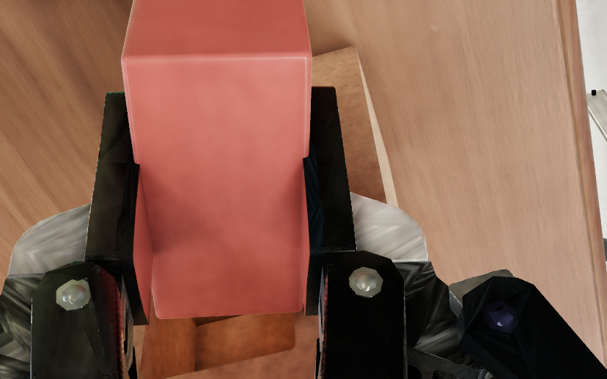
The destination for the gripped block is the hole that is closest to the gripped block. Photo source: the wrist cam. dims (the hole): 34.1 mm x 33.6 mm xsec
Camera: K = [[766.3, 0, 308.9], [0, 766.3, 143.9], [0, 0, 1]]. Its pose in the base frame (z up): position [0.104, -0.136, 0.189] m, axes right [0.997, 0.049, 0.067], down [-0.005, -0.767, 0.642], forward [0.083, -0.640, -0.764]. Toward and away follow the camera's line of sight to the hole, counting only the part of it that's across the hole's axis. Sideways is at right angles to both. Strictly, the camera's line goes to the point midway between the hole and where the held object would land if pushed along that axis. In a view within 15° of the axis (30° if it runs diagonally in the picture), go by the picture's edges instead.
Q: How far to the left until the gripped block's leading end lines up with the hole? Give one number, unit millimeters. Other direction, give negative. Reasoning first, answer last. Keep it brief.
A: Leading end at x=230, y=264, hole at x=218, y=299
Gap along the axis ≈ 7.5 mm
Pushed straight in, it lands at x=241, y=285
Its miss has a component of 27.0 px to the right
Scale that way ≈ 4.66 px/mm
Offset = 27.0 / 4.66 = 5.8 mm
=> 5.8
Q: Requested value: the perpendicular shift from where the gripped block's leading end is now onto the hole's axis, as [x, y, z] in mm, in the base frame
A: [-5.1, -1.7, 2.2]
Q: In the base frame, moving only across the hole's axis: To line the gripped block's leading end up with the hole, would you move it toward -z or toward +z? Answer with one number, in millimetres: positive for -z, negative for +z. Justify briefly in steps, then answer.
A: Move to the right ≈ -5.8 mm, along [0.87, 0.29, -0.39]
Move further from the camera ≈ 0.0 mm, along [-0.37, -0.12, -0.92]
z: -5.8 × -0.39 + 0.0 × -0.92 = 2.3 mm
=> -2.3
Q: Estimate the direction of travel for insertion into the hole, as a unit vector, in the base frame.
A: [0.32, -0.95, 0.00]
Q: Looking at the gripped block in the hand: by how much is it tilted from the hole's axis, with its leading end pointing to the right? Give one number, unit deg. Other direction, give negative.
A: -17
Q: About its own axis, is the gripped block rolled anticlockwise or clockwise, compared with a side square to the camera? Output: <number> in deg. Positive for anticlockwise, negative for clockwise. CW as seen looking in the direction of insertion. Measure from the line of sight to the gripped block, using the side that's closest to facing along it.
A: -2
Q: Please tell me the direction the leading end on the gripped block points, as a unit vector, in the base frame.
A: [0.02, -1.00, 0.05]
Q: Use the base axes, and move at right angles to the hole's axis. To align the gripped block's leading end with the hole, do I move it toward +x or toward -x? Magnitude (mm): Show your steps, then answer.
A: Move to the right ≈ -5.8 mm, along [0.87, 0.29, -0.39]
Move further from the camera ≈ 0.0 mm, along [-0.37, -0.12, -0.92]
x: -5.8 × 0.87 + 0.0 × -0.37 = -5.0 mm
=> -x, 5.0 mm
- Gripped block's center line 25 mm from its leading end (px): x=225, y=173
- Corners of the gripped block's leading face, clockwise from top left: x=165, y=219, x=293, y=214, x=304, y=314, x=155, y=322
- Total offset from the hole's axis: 5.8 mm
